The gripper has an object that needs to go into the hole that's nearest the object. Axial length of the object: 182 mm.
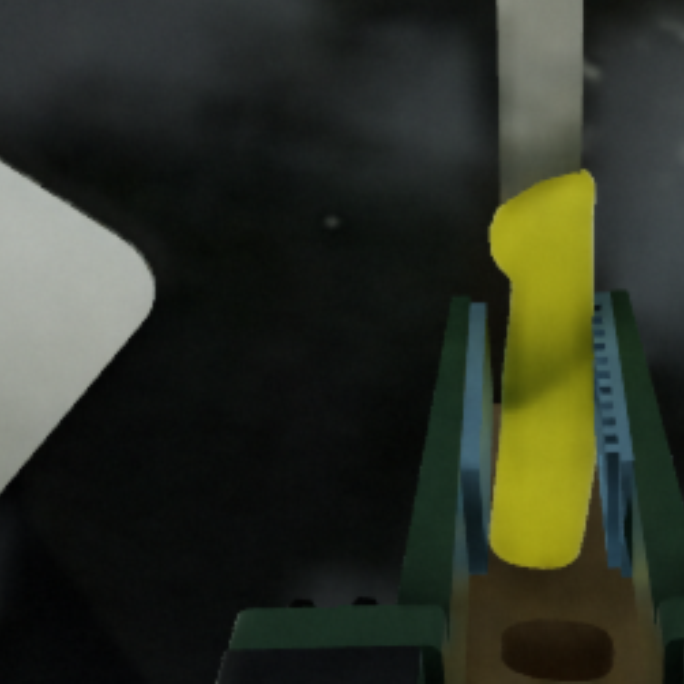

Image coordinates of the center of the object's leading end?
(537,559)
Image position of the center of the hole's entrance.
(557,649)
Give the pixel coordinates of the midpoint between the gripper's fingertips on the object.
(541,347)
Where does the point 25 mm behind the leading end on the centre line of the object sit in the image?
(541,471)
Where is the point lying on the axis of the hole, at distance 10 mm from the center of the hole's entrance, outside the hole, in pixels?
(559,616)
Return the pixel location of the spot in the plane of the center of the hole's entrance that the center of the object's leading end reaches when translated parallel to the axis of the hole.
(536,595)
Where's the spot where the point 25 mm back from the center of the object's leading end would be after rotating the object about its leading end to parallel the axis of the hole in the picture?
(541,472)
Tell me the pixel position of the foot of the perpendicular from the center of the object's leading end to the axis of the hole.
(559,612)
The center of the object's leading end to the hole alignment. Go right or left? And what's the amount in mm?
5.0 mm right
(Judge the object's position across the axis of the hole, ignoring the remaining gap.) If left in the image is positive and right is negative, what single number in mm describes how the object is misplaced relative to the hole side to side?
+5.0 mm
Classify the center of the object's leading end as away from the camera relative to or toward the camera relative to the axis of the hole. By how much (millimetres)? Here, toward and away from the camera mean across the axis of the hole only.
13.0 mm away
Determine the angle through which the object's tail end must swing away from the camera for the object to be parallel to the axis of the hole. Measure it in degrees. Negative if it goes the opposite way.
-0.5
